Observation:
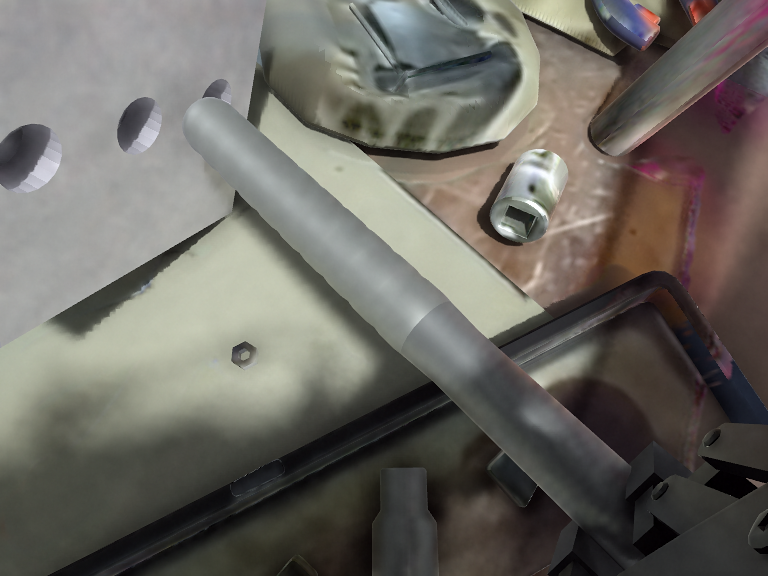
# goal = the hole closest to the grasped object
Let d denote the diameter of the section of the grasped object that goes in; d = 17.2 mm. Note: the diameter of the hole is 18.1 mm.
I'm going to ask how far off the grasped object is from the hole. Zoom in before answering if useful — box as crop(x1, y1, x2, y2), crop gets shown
crop(30, 0, 420, 390)
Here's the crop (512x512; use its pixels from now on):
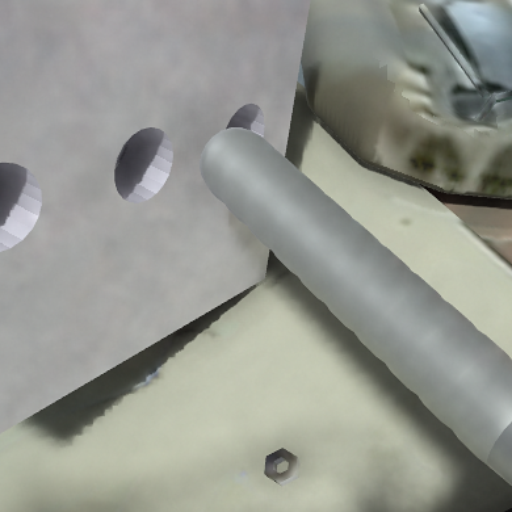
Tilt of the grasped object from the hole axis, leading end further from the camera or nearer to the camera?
Further
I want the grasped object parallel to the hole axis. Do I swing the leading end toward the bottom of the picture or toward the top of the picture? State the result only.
Down
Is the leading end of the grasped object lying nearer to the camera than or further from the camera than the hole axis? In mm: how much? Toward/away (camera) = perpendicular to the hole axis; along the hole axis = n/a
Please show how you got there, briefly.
Leading end at [228, 156], hole at [144, 166]
Gap along the axis ≈ 15.6 mm
Pushed straight in, it lands at [173, 129]
Its miss has a component of 11.1 px further from the camera
Scale that way ≈ 2.9 px/mm
Offset = 11.1 / 2.9 = 3.8 mm
Final answer: 3.8 mm further
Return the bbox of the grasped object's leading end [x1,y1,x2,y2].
[196, 124, 258, 187]
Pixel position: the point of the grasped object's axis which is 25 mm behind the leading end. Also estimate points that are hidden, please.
[289, 214]
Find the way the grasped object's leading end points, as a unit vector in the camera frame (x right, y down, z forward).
[-0.67, -0.63, 0.39]
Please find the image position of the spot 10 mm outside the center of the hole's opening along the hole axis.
[180, 184]
